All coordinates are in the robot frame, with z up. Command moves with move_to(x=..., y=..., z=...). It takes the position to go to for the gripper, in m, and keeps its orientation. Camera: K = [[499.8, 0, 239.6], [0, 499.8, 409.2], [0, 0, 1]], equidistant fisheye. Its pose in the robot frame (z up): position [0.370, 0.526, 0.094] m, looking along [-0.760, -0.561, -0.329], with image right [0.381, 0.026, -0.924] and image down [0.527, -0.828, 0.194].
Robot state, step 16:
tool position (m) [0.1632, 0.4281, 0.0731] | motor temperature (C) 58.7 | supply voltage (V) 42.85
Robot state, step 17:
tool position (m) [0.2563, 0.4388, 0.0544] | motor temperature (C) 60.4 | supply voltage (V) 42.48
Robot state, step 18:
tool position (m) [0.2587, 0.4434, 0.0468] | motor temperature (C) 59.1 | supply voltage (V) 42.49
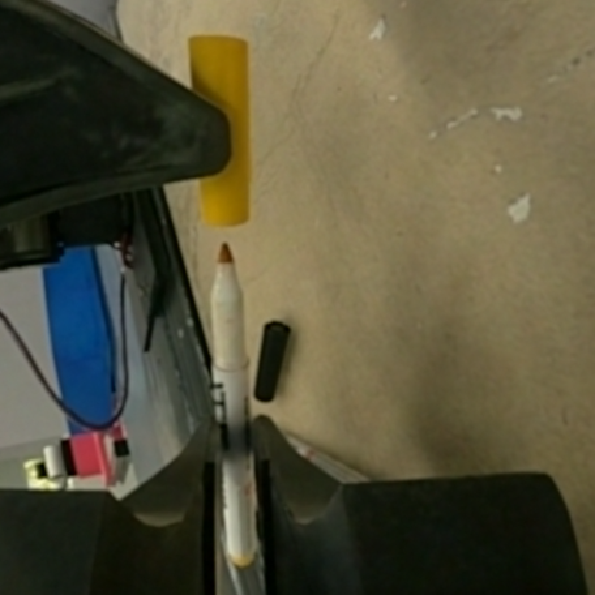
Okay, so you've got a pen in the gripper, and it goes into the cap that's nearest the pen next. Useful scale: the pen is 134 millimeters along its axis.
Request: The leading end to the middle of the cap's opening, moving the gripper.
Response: move_to(x=0.2573, y=0.4486, z=0.0460)
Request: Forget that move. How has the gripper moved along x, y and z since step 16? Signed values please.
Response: [0.0955, 0.0153, -0.0263]
